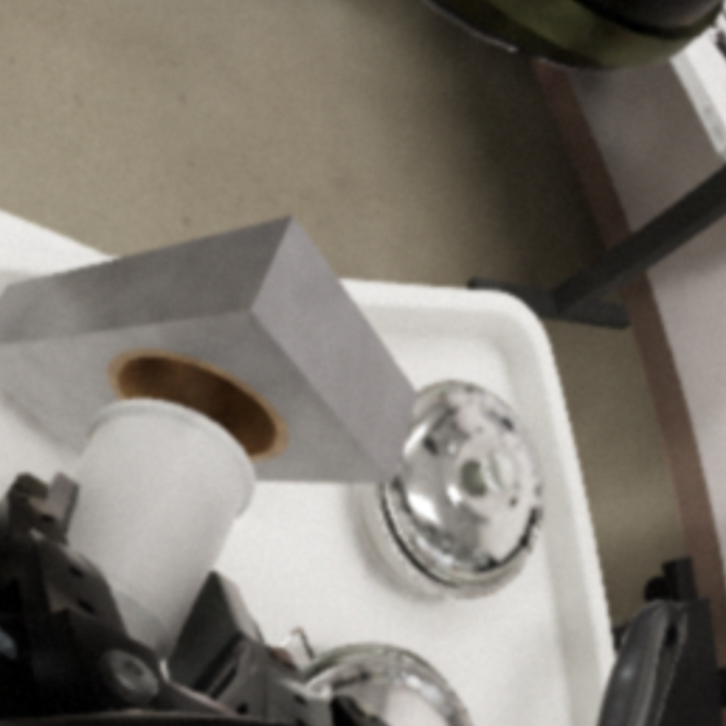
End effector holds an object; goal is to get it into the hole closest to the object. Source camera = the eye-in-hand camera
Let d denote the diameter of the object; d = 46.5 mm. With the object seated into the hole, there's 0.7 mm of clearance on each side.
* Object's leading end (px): [170, 464]
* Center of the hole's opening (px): [195, 410]
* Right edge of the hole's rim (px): [273, 445]
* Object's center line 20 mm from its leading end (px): [141, 520]
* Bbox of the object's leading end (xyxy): [89, 397, 256, 522]
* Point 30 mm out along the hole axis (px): [150, 502]
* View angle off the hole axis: 64°
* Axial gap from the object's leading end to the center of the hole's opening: 19.1 mm
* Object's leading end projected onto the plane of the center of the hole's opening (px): [198, 406]
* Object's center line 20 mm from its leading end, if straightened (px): [137, 529]
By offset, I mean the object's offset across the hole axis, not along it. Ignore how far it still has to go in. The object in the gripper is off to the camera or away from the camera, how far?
To the camera, 2.9 mm.
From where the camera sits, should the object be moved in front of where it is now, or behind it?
behind
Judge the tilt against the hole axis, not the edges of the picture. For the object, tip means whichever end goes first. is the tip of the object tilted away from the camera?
yes
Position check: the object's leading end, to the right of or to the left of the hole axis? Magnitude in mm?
0.2 mm right
